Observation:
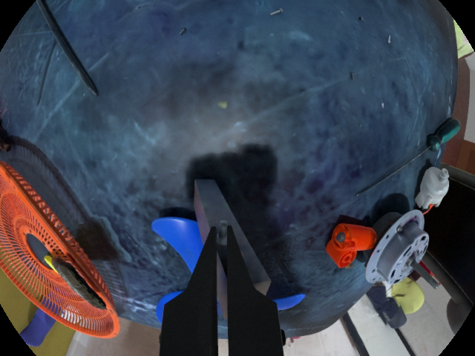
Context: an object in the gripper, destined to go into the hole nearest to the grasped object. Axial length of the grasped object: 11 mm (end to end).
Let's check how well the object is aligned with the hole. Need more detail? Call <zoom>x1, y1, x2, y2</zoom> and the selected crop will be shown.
<zoom>170, 190, 270, 290</zoom>
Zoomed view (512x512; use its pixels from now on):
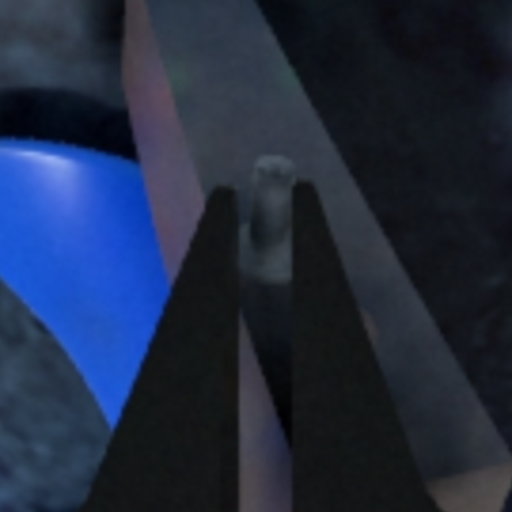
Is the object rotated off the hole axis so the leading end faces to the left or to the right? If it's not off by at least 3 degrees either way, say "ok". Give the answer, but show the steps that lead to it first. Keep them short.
Leading end at (263, 267)
10 mm back along its center line: (275, 173)
If it were straight, that would be at (275, 165)
The difference has a component of 1.7 px to the right
At about 13.54 px/mm, that's 1.7 / 13.54 = 0.1 mm
Its back end leans asin(0.1 / 10) = 1° that way, so its leading end points to the left
Answer: ok
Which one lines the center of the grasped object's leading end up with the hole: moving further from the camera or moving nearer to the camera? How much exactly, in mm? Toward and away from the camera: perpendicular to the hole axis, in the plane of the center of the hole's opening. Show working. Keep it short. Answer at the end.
Leading end at (263, 267), hole at (335, 329)
Gap along the axis ≈ 2.2 mm
Pushed straight in, it lands at (261, 287)
Its miss has a component of 31.1 px further from the camera
Scale that way ≈ 8.24 px/mm
Offset = 31.1 / 8.24 = 3.8 mm
Answer: nearer, 3.8 mm
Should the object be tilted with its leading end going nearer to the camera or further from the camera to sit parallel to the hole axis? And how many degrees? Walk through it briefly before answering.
Leading end at (263, 267)
10 mm back along its center line: (275, 173)
If it were straight, that would be at (275, 165)
The difference has a component of 7.2 px nearer to the camera
At about 7.5 px/mm, that's 7.2 / 7.5 = 1.0 mm
Its back end leans asin(1.0 / 10) = 6° that way, so its leading end points further from the camera
Answer: nearer, 6 degrees
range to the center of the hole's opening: 7.6 cm
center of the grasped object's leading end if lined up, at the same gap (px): (338, 309)
